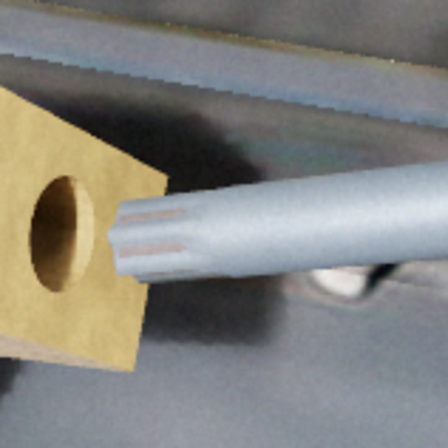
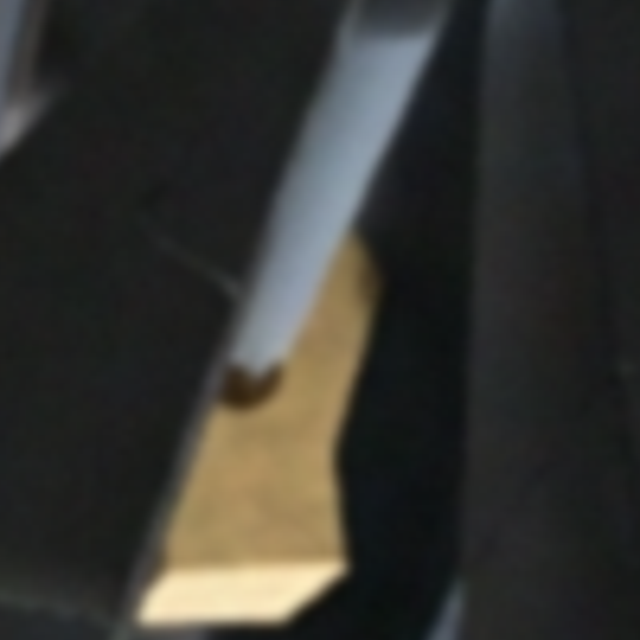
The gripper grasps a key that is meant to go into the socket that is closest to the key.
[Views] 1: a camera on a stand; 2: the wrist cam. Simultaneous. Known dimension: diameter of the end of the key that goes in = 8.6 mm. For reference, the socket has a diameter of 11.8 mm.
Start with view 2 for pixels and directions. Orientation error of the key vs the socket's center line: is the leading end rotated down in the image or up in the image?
up
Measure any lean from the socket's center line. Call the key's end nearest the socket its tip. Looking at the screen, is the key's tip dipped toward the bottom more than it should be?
No
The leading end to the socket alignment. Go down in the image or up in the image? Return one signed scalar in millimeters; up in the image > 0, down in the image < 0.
-0.5
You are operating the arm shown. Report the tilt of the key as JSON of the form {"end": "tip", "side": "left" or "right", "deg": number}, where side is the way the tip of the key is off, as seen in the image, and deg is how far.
{"end": "tip", "side": "right", "deg": 8}
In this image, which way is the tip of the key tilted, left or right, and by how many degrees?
Right, 8 degrees
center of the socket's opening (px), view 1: x=62, y=234
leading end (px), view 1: x=126, y=243
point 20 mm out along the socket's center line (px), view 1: x=240, y=248
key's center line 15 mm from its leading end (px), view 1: x=261, y=229
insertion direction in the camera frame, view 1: [-0.89, -0.04, 0.46]
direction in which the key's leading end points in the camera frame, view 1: [-0.87, 0.12, 0.47]
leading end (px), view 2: x=253, y=343
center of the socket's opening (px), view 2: x=237, y=365
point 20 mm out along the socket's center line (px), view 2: x=279, y=312
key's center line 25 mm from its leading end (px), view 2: x=278, y=285
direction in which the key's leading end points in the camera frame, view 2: [-0.17, 0.35, 0.92]
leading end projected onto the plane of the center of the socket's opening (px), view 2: x=239, y=361
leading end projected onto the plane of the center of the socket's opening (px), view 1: x=64, y=238
